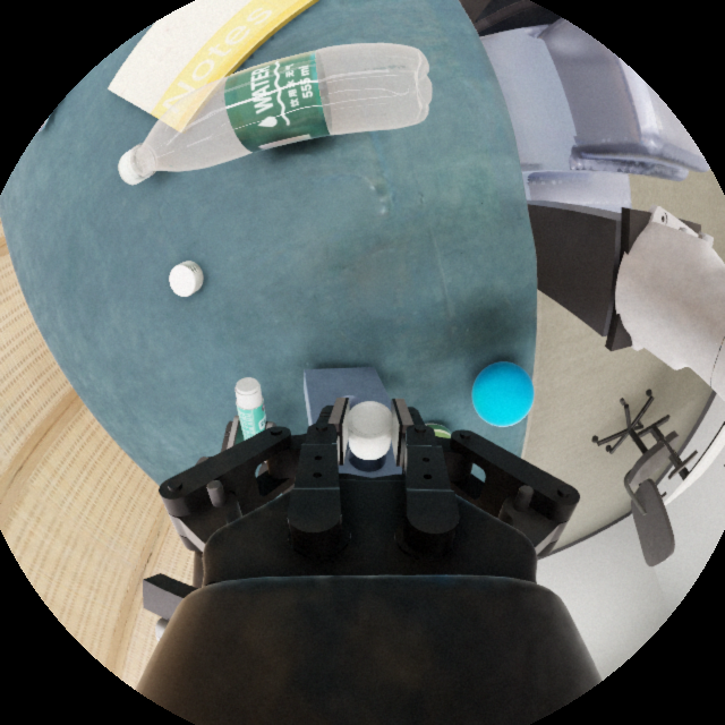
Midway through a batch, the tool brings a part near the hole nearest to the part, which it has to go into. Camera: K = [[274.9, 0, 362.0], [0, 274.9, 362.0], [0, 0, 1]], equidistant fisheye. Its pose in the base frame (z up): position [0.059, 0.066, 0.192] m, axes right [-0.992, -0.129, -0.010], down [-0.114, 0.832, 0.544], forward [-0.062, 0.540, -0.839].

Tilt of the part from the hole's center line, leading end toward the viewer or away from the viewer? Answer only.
away

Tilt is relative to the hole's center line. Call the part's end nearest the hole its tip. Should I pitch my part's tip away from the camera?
No.

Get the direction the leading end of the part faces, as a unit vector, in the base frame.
[-0.13, 0.97, -0.19]

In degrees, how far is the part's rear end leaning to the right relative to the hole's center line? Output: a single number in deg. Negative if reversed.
-6

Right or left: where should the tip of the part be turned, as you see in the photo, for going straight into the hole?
left

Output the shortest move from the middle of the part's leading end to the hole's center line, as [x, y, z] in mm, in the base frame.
[-1.1, 0.0, -3.3]

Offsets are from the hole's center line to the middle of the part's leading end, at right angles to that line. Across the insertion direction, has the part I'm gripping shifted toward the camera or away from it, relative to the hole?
It has shifted toward the camera.

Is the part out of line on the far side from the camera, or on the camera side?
On the camera side, 3.4 mm.
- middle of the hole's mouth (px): (367, 456)
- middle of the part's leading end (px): (369, 441)
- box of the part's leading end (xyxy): [348, 424, 390, 460]
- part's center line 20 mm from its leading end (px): (370, 423)
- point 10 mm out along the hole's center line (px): (369, 446)
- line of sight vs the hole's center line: 38°
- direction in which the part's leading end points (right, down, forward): [0.01, 0.72, 0.69]
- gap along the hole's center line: 18.6 mm
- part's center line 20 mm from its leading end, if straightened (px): (374, 418)
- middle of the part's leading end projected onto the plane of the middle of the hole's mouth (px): (365, 459)
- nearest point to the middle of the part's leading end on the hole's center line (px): (371, 437)
